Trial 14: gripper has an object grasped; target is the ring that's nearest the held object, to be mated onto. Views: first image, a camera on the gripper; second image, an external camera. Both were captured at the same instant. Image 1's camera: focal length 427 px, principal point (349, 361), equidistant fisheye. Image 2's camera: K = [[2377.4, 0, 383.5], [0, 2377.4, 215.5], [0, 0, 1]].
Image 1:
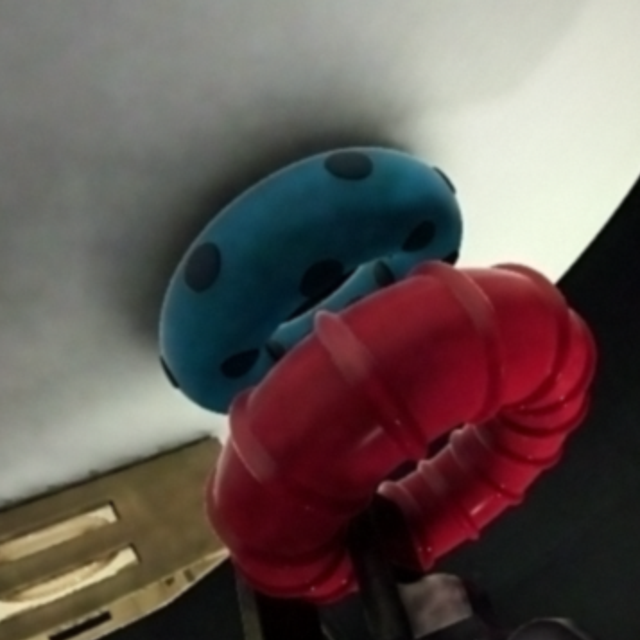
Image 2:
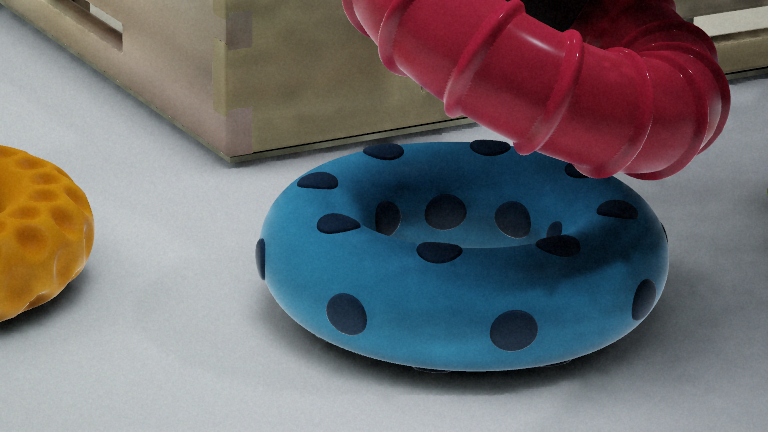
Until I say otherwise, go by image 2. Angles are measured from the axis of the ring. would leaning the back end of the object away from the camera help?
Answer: yes
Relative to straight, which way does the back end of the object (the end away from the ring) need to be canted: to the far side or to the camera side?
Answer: Far side
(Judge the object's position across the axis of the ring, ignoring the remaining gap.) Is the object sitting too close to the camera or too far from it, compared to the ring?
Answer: Too far
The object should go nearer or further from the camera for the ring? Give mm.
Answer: Nearer, 3.4 mm.
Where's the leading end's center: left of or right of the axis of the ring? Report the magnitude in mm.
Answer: right, 8.0 mm
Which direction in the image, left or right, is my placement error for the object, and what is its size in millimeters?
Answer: Right, 8.0 mm
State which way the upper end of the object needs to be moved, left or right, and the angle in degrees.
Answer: Left, 25 degrees
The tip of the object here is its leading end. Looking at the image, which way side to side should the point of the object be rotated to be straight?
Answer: Right
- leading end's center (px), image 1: (389, 416)
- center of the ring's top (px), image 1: (350, 335)
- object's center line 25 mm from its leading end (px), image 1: (446, 494)
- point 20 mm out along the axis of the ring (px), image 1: (392, 392)
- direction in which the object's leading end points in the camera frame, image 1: [-0.44, -0.61, 0.66]
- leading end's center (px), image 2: (505, 84)
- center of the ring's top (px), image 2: (467, 191)
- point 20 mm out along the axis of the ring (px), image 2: (470, 111)
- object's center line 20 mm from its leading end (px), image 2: (545, 12)
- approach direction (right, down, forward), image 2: [-0.02, 0.93, 0.36]
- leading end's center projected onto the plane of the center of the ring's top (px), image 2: (501, 188)
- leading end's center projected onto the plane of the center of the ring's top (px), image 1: (332, 337)
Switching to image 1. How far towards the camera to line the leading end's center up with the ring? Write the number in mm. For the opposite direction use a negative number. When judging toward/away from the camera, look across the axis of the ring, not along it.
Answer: -7.6
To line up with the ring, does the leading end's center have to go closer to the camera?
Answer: no
